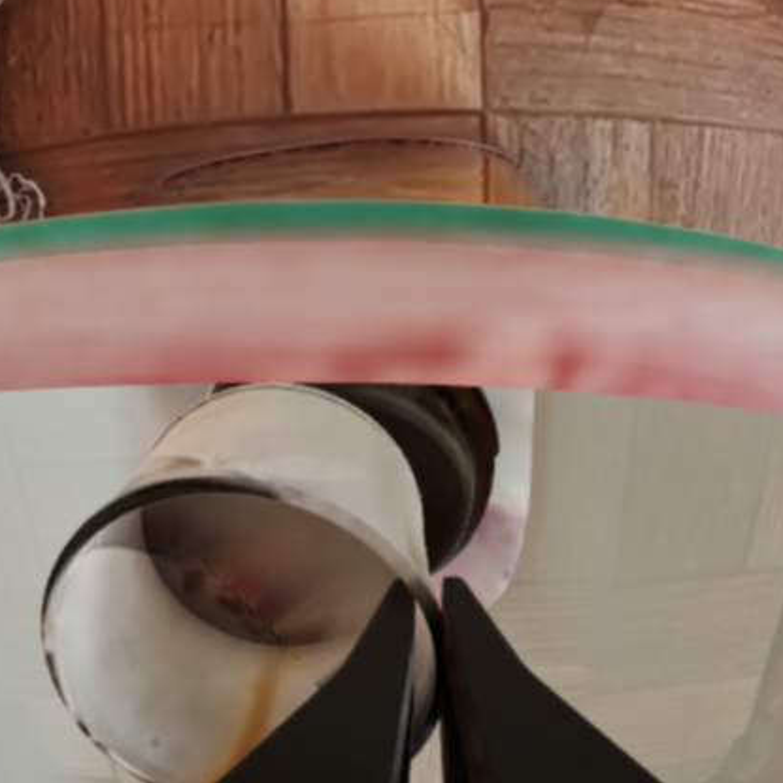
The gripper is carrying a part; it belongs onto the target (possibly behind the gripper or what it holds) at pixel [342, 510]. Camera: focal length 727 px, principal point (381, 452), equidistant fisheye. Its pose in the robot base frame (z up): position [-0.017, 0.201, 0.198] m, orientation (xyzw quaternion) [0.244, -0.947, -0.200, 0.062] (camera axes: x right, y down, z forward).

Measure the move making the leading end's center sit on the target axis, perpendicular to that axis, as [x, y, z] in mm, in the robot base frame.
[-15.7, 0.4, 0.0]

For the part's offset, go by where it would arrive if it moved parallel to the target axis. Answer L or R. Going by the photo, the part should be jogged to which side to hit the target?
R

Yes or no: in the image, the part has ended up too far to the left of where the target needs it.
Yes

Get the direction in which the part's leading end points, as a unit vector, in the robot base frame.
[-0.05, 0.07, -1.00]

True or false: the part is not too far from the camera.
True

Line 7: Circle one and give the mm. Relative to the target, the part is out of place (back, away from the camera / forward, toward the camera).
Forward, toward the camera, 6 mm

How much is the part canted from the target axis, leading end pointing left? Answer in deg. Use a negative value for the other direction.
-1

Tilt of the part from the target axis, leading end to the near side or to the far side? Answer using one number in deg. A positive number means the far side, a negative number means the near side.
+5

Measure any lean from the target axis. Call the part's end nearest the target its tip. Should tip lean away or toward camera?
toward

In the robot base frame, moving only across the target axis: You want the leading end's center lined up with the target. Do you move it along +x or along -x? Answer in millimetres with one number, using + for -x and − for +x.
+16

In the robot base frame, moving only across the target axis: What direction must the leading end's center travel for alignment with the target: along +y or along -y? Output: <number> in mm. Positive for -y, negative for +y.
0

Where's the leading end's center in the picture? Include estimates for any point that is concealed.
(277, 524)

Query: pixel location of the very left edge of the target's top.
(247, 497)

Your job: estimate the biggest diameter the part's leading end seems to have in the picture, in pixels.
286 px

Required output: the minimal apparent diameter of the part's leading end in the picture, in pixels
258 px

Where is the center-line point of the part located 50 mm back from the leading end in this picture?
(242, 656)

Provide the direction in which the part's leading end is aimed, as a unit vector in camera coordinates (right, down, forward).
[-0.02, -0.33, 0.94]

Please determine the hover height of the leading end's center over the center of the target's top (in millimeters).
21 mm

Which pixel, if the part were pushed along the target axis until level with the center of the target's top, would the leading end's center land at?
(286, 481)

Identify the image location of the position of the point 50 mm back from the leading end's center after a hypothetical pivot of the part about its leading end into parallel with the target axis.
(246, 678)

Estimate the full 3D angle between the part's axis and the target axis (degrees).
5°
